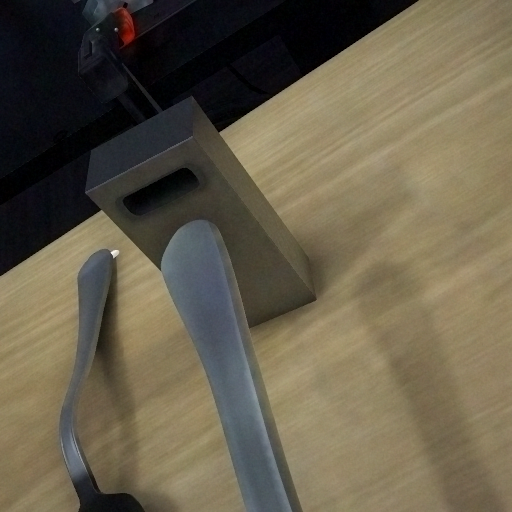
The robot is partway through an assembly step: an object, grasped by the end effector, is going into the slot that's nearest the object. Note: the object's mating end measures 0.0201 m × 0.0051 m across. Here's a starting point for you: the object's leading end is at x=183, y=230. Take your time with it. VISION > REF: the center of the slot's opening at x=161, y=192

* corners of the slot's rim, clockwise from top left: x=119, y=200, x=187, y=165, x=203, y=185, x=136, y=218
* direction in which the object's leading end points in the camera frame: [-0.29, -0.68, 0.67]
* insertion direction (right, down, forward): [-0.08, -0.69, 0.72]
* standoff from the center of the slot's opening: 17.0 mm
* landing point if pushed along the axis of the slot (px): x=183, y=191
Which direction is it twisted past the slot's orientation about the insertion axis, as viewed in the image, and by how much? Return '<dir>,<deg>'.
counterclockwise,13
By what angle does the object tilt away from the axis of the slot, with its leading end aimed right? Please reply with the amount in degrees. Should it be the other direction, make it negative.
-13
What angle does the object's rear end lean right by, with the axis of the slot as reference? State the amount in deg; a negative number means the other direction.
13
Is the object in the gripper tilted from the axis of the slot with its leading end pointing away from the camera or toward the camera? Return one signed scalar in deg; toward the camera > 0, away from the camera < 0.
0
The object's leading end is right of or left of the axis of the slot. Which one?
right
